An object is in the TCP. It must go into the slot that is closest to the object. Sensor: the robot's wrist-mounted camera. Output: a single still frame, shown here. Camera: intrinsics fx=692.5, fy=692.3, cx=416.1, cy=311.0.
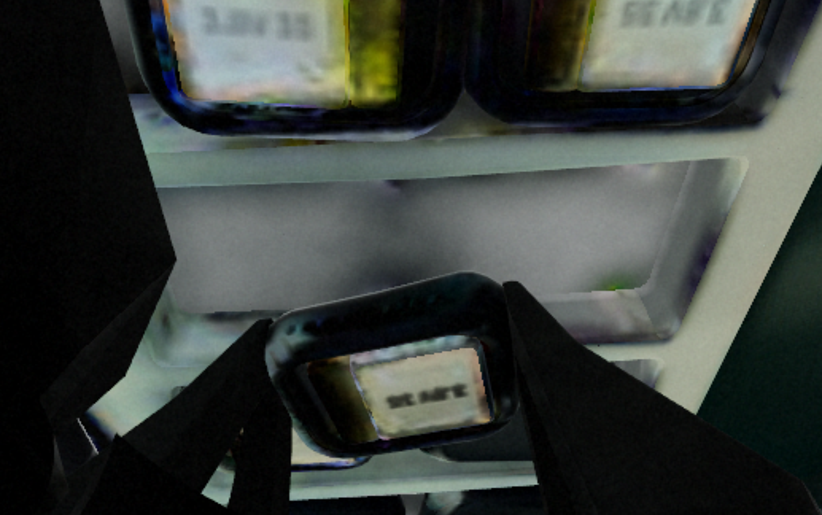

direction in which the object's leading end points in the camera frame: [-0.05, -0.71, 0.71]
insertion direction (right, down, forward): [-0.06, -0.73, 0.68]
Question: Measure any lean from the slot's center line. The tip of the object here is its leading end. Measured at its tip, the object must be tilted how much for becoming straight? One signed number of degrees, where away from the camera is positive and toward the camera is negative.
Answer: -2°
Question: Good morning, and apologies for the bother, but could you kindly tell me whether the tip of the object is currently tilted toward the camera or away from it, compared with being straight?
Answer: Away
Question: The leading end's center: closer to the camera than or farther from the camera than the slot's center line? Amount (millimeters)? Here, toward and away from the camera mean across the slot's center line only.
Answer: farther, 14.7 mm
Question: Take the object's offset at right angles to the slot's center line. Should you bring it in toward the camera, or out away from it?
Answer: In toward the camera
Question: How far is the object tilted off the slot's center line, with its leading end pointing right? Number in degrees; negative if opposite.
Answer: 0
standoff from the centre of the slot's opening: 5.9 mm
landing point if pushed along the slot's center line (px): (393, 326)
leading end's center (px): (394, 347)
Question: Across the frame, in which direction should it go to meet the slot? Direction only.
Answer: right
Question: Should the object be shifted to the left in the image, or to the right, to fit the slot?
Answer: It should be shifted to the right.
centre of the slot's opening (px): (419, 276)
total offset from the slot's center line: 15.9 mm
